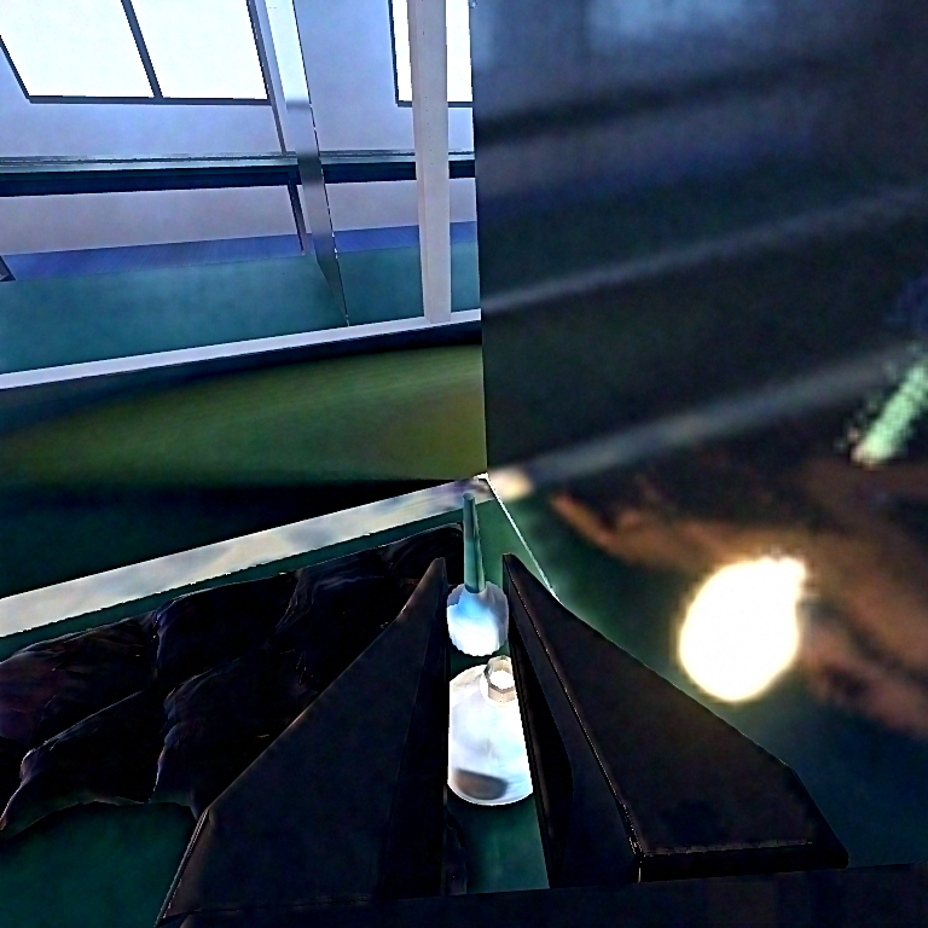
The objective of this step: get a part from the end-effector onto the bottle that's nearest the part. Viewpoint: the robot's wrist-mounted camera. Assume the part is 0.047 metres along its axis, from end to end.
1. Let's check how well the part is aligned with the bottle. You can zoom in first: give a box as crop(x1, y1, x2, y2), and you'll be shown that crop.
crop(370, 490, 650, 770)
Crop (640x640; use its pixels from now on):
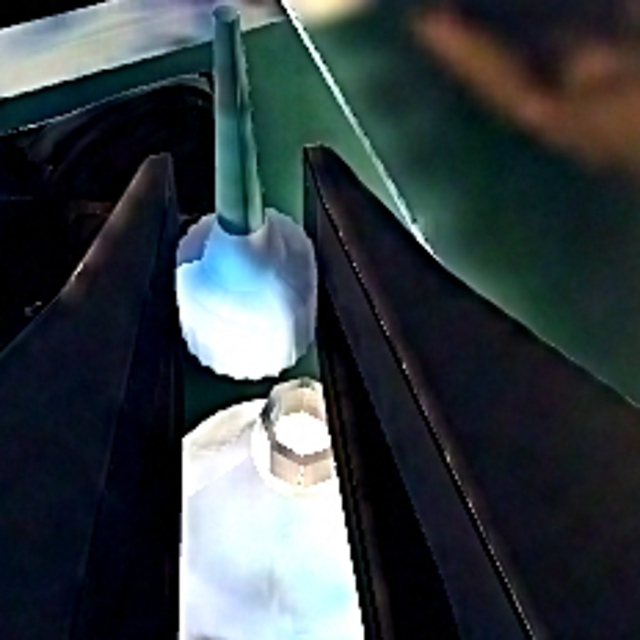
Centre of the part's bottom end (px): [248, 313]
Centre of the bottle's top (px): [304, 420]
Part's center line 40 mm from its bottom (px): [229, 67]
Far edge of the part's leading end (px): [256, 251]
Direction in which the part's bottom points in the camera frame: [0.06, 0.79, 0.61]
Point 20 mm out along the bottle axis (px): [313, 347]
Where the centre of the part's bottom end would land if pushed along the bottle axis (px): [242, 446]
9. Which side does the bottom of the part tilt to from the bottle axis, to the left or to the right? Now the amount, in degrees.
Right, 4°
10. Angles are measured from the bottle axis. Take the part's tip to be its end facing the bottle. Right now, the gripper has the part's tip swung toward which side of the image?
Right
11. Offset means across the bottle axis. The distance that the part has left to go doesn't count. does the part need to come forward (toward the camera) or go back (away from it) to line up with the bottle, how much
back, 5 mm
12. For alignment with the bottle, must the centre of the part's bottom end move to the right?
Yes
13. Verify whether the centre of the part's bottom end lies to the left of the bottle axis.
Yes
